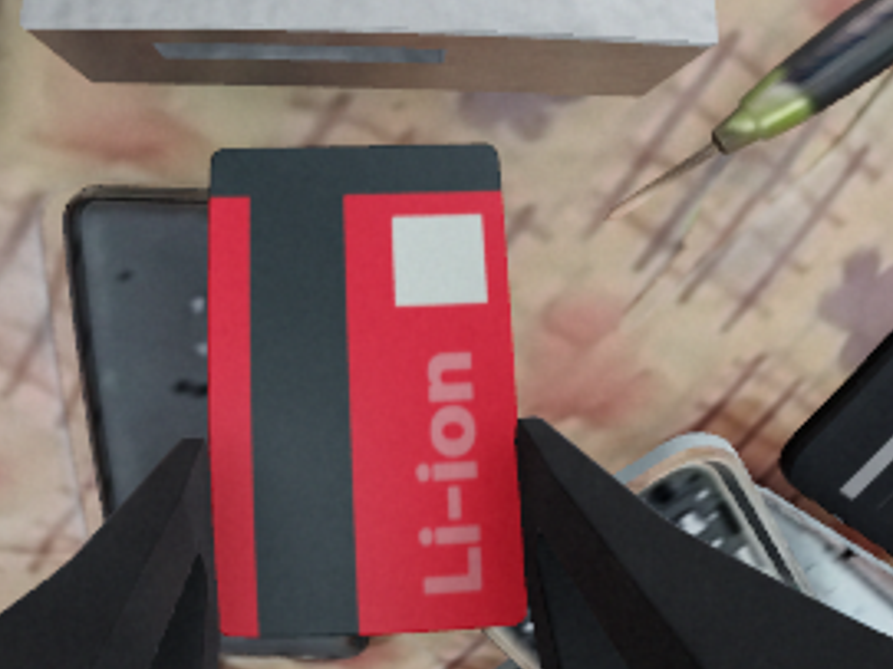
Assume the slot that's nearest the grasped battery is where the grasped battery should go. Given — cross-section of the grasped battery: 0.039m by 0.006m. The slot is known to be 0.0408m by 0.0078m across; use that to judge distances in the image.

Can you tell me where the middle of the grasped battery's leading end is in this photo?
(354, 151)
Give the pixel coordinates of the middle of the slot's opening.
(299, 52)
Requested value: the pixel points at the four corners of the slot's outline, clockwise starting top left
(151, 43), (447, 49), (442, 63), (163, 57)
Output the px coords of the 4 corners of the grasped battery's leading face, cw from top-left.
(210, 147), (498, 141), (490, 155), (216, 161)
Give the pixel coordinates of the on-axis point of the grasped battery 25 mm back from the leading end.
(360, 334)
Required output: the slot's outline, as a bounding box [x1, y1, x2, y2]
[151, 43, 447, 63]
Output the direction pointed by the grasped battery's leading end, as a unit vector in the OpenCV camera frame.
[-0.04, -0.95, 0.32]
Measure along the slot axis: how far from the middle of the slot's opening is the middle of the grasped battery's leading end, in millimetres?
14 mm
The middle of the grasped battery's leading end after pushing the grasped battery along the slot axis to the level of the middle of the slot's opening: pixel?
(357, 54)
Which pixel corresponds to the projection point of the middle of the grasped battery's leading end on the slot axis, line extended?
(295, 150)
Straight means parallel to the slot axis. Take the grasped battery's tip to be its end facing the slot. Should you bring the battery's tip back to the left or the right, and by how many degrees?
The right, 3°
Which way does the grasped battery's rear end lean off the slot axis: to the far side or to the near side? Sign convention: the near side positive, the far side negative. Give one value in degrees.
+10
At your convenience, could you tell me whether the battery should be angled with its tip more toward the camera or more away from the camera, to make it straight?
Toward
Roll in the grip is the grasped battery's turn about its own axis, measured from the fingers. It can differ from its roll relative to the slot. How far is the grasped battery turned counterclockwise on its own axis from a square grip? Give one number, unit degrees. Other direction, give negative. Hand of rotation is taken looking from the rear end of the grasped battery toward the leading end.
-1
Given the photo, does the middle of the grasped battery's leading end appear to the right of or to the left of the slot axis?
right
